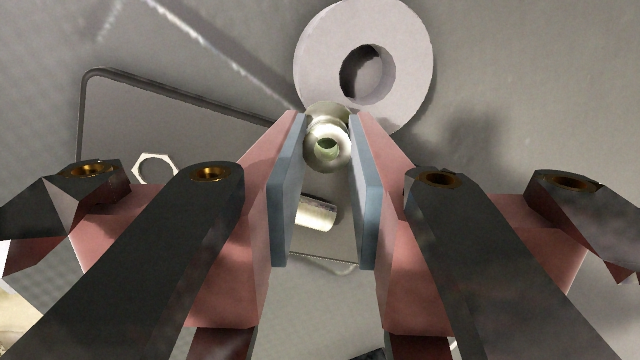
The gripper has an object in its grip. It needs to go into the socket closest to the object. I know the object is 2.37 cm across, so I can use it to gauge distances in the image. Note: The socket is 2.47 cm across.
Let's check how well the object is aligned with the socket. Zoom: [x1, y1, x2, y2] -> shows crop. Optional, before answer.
[250, 0, 500, 250]
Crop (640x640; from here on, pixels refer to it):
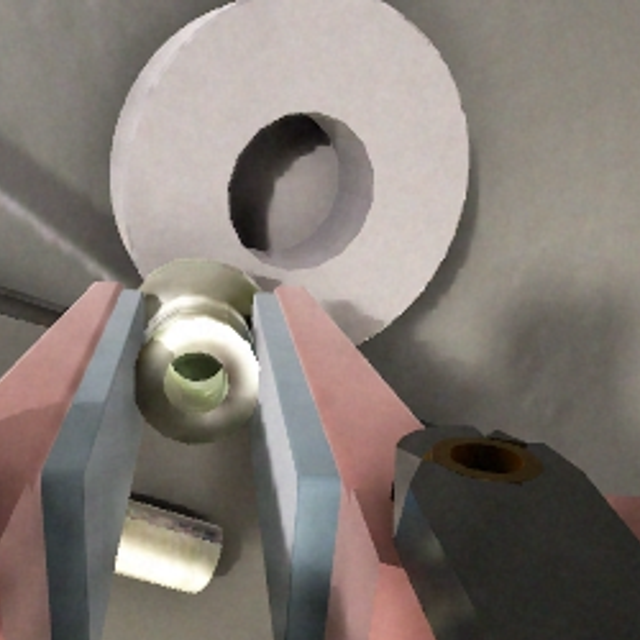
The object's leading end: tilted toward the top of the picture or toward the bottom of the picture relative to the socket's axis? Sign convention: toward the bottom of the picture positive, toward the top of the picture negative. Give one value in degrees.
5
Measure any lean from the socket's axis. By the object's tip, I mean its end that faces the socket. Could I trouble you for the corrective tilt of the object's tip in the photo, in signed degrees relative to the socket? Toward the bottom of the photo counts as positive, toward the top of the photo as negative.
-5°
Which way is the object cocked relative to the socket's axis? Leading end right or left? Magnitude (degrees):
11° right
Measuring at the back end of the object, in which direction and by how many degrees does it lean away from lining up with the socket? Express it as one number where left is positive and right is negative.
+11°
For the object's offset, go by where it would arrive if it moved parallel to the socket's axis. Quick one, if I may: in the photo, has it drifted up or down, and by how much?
Down, 18.8 mm
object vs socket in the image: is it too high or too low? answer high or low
low
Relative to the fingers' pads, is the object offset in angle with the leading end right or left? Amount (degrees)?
0°
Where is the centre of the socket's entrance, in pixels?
(301, 194)
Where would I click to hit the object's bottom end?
(198, 335)
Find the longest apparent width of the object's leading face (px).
155
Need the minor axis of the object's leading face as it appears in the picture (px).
149
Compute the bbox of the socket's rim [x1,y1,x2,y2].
[227, 111, 373, 270]
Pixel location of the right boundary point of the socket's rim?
(374, 192)
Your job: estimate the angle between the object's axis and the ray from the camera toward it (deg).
12
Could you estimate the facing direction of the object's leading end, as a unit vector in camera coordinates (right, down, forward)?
[0.03, -0.36, 0.93]
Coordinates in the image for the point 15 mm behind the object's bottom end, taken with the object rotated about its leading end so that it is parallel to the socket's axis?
(218, 367)
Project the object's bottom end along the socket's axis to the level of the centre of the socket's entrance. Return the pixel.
(182, 311)
